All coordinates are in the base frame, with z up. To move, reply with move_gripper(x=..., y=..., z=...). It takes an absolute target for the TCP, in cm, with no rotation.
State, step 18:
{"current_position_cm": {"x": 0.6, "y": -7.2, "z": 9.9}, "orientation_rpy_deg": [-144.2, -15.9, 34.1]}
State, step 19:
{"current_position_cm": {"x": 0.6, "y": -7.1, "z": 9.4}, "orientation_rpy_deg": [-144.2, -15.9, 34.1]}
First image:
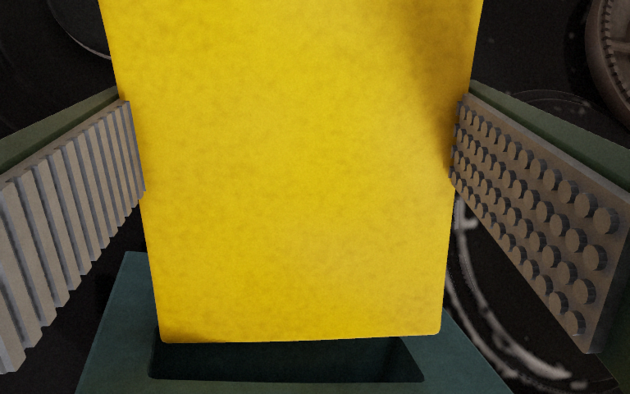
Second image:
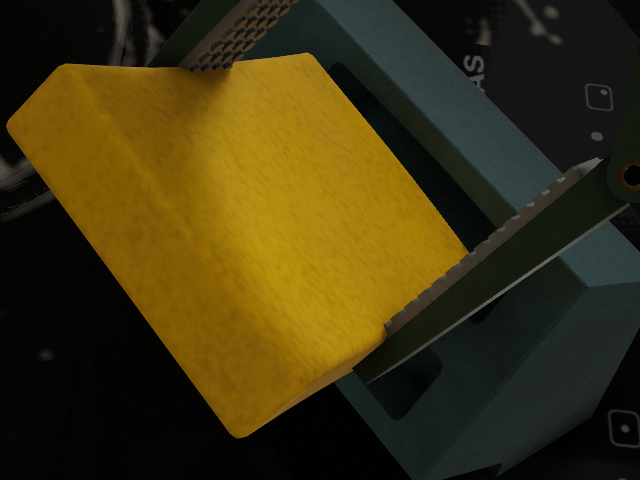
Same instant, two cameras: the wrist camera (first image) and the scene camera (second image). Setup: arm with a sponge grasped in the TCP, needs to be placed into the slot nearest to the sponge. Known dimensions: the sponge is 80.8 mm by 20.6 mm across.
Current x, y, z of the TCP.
{"x": 0.6, "y": -7.1, "z": 9.4}
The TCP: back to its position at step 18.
move_gripper(x=0.6, y=-7.2, z=9.9)
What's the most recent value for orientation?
[-144.2, -15.9, 34.1]
